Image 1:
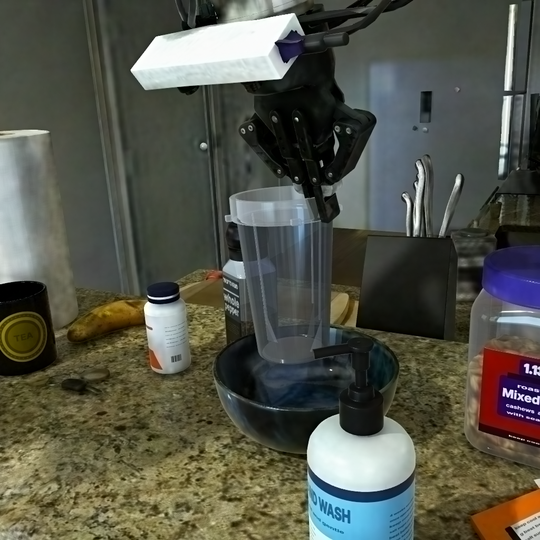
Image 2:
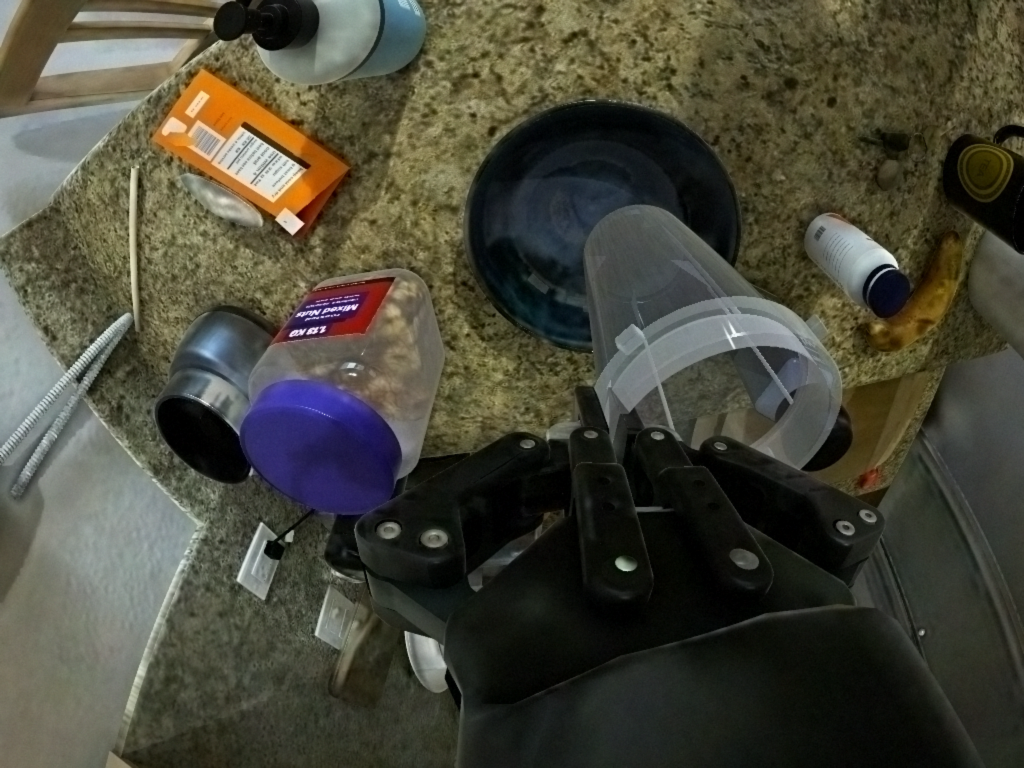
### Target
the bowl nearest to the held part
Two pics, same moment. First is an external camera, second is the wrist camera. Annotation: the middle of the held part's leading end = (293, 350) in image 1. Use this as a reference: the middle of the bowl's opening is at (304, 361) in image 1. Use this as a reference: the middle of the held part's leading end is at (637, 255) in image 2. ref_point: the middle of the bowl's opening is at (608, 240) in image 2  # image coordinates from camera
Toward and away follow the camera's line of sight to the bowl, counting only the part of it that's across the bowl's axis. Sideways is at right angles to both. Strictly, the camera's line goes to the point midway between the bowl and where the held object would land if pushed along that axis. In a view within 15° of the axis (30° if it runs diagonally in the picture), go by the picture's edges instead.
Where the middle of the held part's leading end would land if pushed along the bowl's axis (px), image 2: (636, 253)
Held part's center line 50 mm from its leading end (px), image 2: (657, 293)
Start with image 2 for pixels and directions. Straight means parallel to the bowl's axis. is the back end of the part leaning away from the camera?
yes
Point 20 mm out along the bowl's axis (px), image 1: (303, 342)
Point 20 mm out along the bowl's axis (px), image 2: (612, 253)
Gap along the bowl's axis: 0.0038 m
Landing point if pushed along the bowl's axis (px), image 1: (293, 353)
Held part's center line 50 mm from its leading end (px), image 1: (290, 303)
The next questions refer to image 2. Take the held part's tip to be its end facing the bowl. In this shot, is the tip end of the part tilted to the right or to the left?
It's tilted to the left.
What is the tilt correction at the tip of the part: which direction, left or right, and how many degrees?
Right, 2°
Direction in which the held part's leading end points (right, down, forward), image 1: [0.07, 0.96, 0.26]
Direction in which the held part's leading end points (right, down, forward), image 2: [0.00, -0.66, 0.75]
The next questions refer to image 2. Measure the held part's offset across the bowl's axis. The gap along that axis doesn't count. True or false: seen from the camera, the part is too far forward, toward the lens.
False
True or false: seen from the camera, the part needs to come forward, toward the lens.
True
